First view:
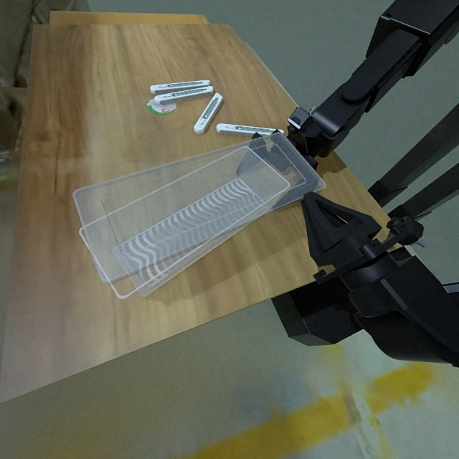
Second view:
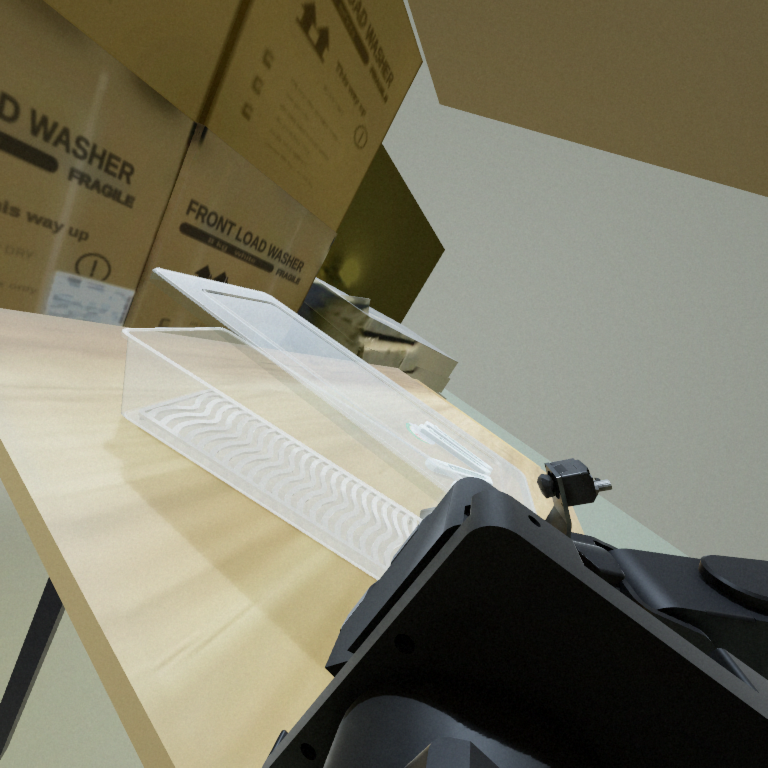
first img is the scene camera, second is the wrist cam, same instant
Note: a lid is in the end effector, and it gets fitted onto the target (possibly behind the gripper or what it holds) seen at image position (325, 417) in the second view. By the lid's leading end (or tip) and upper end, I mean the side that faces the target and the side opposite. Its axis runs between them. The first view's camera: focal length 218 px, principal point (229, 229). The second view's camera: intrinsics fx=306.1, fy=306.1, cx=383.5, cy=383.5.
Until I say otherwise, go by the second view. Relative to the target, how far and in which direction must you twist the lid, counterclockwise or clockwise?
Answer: Twist it 10° counterclockwise.
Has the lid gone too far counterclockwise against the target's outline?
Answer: No
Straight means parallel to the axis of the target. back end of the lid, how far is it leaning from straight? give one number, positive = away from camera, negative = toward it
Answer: -3°
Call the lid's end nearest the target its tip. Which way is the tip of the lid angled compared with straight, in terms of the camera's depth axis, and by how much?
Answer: Away from the camera, 3°
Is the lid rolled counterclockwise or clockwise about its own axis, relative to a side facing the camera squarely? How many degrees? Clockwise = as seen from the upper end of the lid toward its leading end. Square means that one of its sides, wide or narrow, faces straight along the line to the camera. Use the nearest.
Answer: Clockwise, 16°
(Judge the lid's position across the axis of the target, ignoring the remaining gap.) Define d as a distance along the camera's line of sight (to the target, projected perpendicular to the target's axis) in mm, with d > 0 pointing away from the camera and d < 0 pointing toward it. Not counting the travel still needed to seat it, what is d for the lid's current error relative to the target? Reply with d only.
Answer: -20.3
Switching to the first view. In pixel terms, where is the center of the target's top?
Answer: (198, 204)
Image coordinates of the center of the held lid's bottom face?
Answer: (214, 192)
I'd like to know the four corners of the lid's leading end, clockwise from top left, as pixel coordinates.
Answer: (74, 195), (279, 135), (325, 190), (104, 288)
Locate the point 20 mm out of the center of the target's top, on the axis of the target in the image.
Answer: (198, 195)
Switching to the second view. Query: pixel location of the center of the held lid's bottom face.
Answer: (352, 390)
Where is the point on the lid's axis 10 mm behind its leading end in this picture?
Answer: (359, 379)
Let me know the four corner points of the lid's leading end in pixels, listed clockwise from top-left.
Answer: (144, 277), (263, 300), (518, 481), (543, 583)
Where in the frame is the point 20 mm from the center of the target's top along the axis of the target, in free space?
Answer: (336, 397)
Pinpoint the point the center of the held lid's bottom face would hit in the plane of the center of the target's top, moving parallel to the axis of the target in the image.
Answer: (328, 432)
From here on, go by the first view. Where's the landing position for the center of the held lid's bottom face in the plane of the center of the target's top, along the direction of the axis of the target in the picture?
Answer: (212, 210)
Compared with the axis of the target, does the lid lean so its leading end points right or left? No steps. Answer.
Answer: Left
